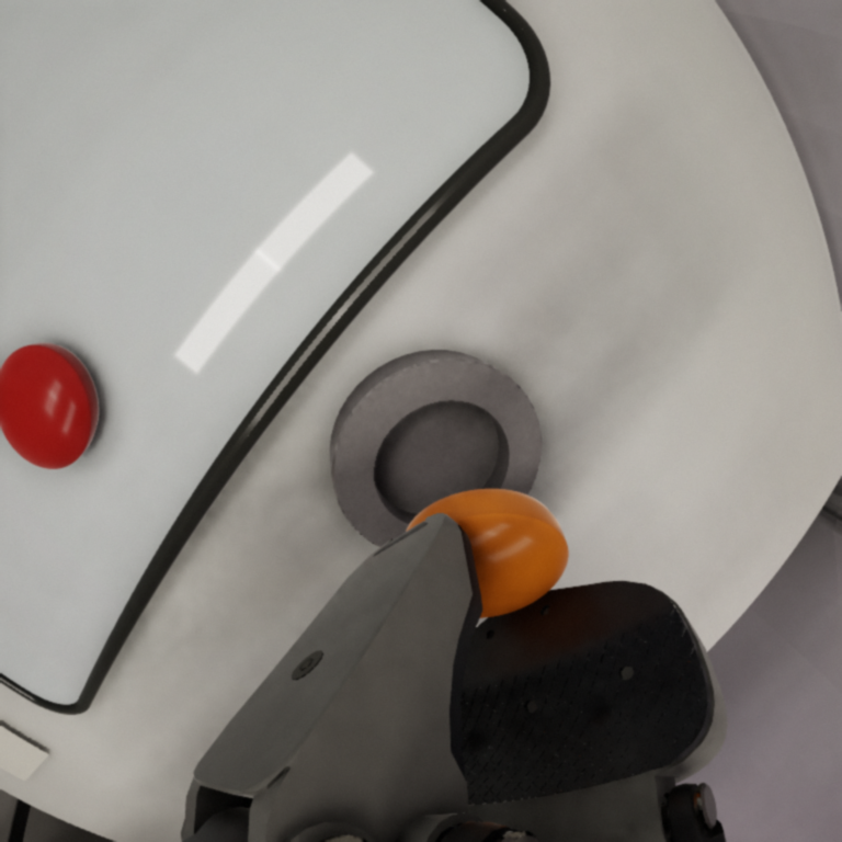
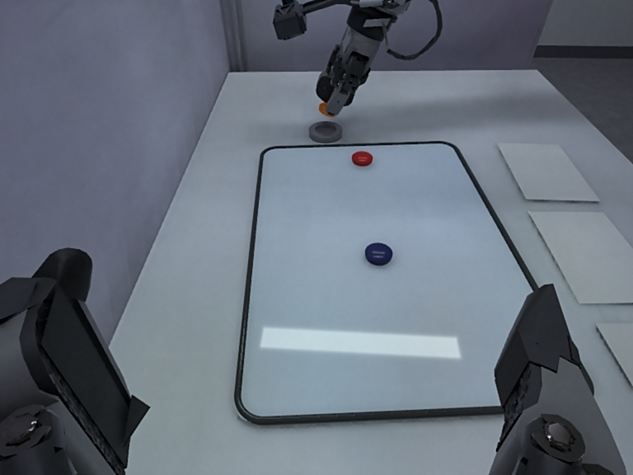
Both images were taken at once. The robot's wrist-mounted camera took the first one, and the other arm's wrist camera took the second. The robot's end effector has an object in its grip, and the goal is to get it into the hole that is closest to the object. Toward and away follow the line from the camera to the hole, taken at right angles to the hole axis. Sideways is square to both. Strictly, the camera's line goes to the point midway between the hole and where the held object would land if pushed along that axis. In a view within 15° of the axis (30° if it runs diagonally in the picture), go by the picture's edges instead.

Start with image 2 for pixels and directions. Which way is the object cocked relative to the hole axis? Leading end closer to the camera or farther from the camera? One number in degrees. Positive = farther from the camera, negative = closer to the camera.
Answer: -1
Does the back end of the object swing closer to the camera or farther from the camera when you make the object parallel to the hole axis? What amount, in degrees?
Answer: 1 degree closer
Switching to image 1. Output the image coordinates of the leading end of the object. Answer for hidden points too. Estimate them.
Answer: [480, 543]
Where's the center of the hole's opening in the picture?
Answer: [444, 468]
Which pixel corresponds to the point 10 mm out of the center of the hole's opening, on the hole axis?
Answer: [458, 488]
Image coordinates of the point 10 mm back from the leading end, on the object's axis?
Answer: [486, 589]
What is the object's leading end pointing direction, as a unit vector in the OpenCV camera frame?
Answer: [-0.01, -0.57, 0.82]
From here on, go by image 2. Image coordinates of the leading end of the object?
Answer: [327, 112]
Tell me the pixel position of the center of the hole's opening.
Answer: [325, 128]
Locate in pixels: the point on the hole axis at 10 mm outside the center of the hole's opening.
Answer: [325, 123]
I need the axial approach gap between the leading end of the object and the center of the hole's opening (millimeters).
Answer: 28
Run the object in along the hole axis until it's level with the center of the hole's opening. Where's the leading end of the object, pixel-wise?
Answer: [327, 128]
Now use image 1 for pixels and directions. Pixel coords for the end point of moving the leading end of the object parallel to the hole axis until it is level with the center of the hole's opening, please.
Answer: [437, 475]
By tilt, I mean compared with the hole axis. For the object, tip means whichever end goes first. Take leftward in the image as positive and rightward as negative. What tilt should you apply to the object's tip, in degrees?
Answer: 19°
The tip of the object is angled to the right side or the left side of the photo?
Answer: It is angled to the right side.
